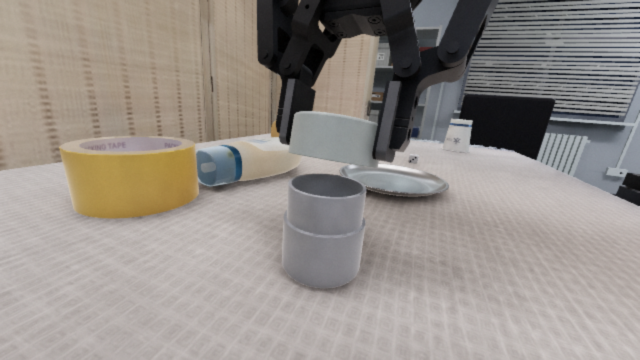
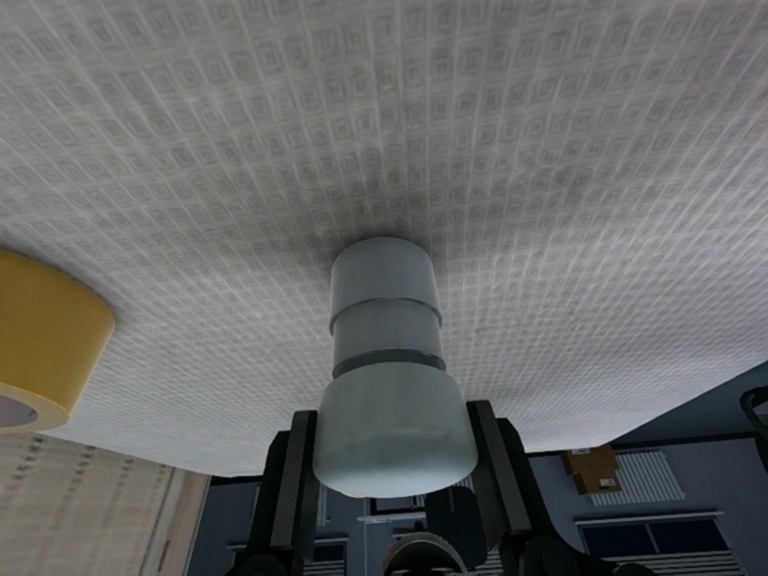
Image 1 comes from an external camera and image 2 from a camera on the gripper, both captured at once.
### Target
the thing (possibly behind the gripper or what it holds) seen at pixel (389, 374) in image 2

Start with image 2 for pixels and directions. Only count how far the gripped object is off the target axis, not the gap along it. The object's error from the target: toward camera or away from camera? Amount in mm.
Toward camera, 4.6 mm.

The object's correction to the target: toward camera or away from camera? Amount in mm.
Away from camera, 4.6 mm.

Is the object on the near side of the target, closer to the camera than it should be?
Yes

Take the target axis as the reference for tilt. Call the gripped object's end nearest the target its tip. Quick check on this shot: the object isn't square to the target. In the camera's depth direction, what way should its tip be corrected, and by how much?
Toward the camera, 12°

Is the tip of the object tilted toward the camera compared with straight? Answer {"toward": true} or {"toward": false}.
{"toward": false}

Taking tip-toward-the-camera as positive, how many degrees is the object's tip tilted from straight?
-12 degrees
